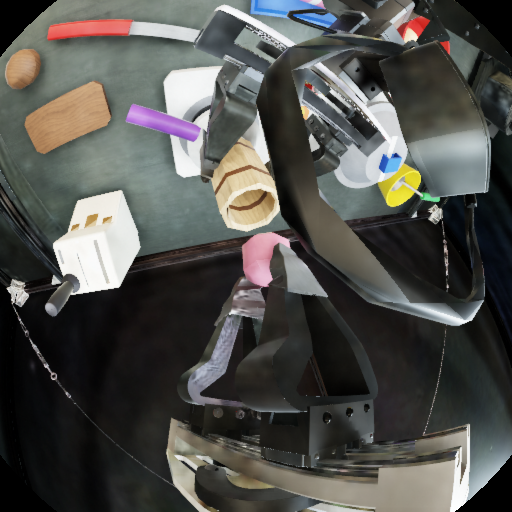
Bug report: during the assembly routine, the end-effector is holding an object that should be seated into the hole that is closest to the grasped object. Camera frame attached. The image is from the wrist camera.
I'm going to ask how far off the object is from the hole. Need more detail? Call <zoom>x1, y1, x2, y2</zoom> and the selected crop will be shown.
<zoom>180, 160, 340, 320</zoom>
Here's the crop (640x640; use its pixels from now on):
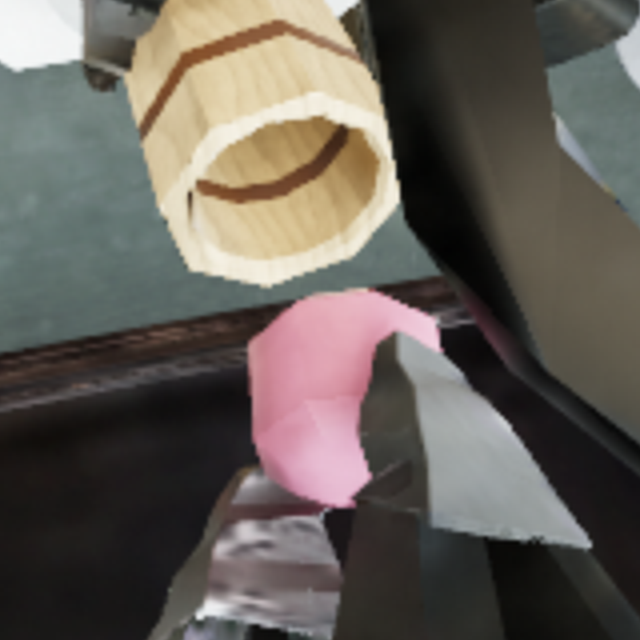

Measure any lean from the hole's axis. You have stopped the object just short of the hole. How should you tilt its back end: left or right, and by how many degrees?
Right, 11.9°

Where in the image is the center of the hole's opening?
(290,199)

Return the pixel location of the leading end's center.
(341,329)

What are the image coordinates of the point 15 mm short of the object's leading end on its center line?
(351,413)

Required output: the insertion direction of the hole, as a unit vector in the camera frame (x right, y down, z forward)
[-0.28, -0.80, 0.53]

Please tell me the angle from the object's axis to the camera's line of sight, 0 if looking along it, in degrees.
53.7

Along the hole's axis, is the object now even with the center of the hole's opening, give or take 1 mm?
No

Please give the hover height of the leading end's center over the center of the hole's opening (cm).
2.9

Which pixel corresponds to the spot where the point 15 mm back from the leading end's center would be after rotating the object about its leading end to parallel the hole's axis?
(373,409)

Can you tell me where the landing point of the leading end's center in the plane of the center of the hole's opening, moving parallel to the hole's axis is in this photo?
(288,197)

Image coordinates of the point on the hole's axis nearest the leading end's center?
(343,330)
